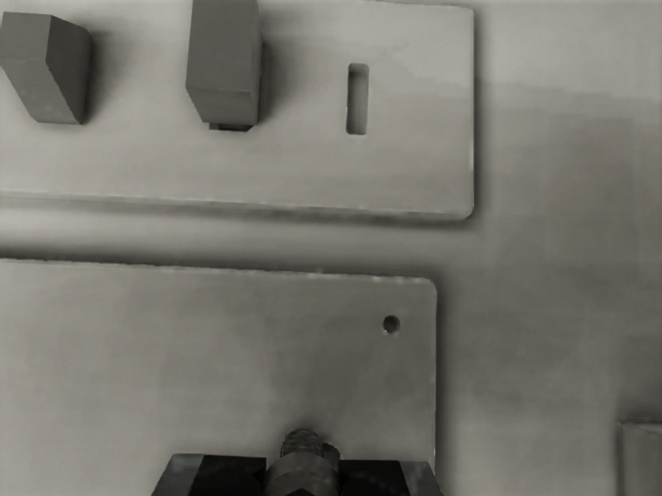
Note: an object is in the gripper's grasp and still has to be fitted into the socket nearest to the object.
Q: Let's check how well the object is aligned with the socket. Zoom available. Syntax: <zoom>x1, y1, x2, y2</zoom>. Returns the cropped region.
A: <zoom>240, 346, 390, 496</zoom>
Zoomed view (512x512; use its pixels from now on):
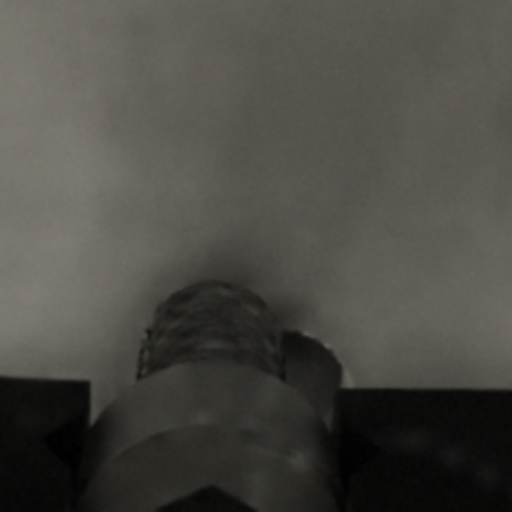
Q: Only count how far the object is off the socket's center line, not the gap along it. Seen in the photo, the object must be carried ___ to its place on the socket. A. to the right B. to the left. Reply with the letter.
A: A
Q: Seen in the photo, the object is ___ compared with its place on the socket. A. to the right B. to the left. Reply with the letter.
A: B
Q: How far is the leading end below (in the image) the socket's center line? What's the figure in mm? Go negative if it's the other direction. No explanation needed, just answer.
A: -4
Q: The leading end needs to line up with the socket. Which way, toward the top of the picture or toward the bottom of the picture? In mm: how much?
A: 4 mm down
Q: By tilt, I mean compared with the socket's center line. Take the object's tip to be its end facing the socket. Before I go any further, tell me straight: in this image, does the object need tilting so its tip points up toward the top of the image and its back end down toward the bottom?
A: No
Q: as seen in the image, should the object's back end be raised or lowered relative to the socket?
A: it should be raised.
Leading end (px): (212, 349)
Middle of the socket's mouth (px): (282, 405)
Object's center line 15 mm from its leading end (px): (209, 452)
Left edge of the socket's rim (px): (212, 406)
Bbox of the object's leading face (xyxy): [140, 276, 284, 422]
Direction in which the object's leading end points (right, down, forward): [-0.04, 0.04, 1.00]
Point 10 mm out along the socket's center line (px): (288, 454)
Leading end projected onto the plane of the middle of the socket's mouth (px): (212, 338)
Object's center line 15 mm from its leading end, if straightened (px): (210, 419)
